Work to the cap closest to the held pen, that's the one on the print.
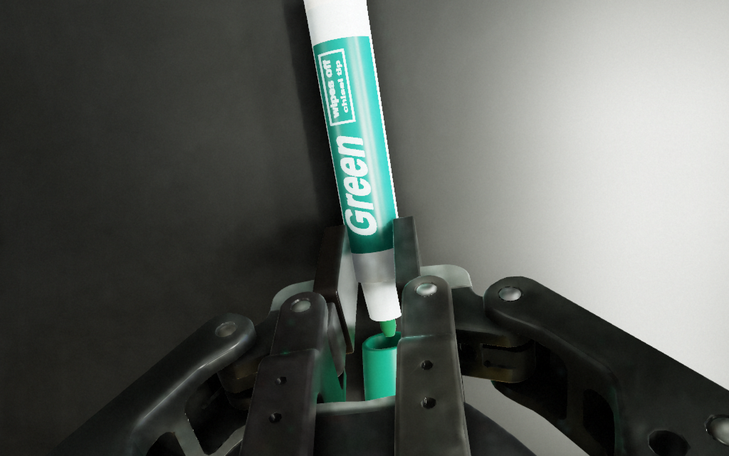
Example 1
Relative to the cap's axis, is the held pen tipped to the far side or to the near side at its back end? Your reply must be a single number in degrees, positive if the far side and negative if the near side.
1
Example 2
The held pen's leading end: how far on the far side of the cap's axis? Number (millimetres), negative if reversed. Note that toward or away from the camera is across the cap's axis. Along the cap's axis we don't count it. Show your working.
Leading end at [389, 335], cap at [385, 340]
Gap along the axis ≈ 2.3 mm
Pushed straight in, it lands at [390, 342]
Its miss has a component of 2.0 px to the near side
Scale that way ≈ 1.15 px/mm
Offset = 2.0 / 1.15 = 1.7 mm
So: -1.7
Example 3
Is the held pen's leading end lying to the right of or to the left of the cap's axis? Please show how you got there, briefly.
Leading end at [389, 335], cap at [385, 340]
Gap along the axis ≈ 2.3 mm
Pushed straight in, it lands at [390, 342]
Its miss has a component of 5.0 px right
Scale that way ≈ 2.98 px/mm
Offset = 5.0 / 2.98 = 1.7 mm
So: Right
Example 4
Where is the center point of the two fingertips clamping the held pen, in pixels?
[375, 248]
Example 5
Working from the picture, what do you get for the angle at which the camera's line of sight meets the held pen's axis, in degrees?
69°
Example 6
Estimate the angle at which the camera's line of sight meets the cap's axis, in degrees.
68°
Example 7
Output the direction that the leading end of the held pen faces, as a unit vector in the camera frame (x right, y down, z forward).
[0.16, 0.97, 0.16]
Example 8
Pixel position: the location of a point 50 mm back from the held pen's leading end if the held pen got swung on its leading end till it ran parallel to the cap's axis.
[365, 187]
